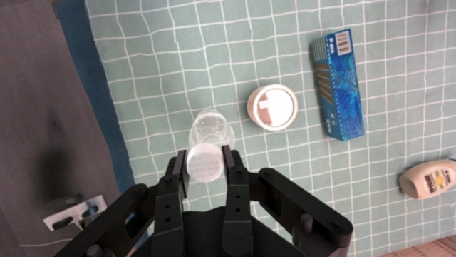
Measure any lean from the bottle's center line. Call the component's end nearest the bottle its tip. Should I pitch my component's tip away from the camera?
Yes.
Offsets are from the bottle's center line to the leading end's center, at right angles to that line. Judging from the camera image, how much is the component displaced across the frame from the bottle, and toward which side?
8 mm toward the left
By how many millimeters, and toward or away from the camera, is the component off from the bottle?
3 mm toward the camera.
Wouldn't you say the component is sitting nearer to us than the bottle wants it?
Yes
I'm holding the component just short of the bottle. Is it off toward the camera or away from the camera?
It's off toward the camera.
